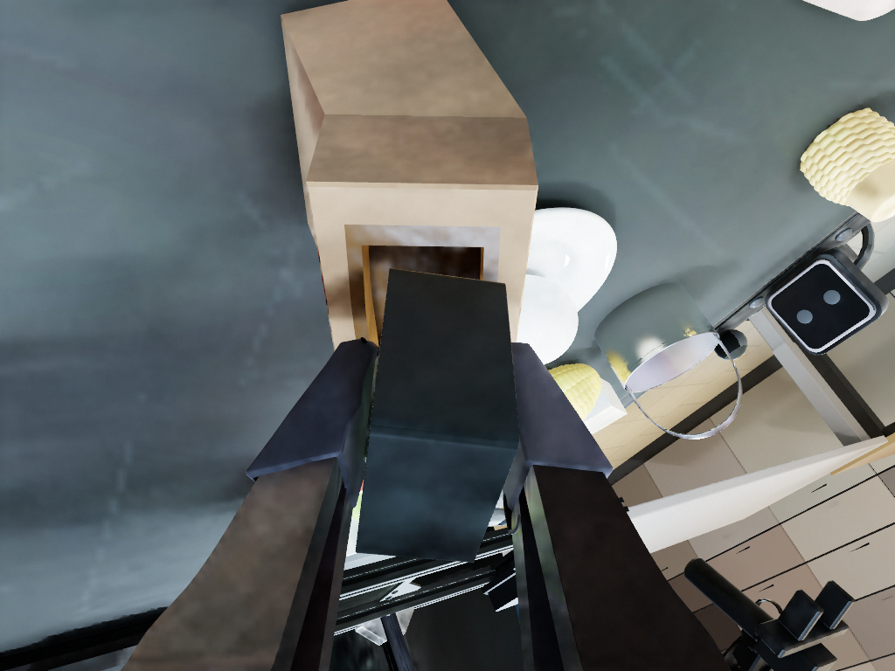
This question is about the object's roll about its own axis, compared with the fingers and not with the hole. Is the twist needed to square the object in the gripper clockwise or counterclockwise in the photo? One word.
counterclockwise

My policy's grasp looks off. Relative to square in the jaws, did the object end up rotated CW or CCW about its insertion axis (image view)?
CW

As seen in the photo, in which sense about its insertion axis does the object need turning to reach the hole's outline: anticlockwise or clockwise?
anticlockwise

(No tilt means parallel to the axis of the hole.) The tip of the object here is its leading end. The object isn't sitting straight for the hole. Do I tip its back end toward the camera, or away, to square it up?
Away

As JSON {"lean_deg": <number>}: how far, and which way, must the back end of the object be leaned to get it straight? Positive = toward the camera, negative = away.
{"lean_deg": -3}

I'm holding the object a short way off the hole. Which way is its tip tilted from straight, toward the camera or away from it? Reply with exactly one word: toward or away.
away

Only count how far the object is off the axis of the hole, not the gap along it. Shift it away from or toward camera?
Toward

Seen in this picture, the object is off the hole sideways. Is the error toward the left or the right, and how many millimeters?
Toward the right, 2.1 mm

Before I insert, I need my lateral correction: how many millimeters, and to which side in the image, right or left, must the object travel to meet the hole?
2.1 mm, left
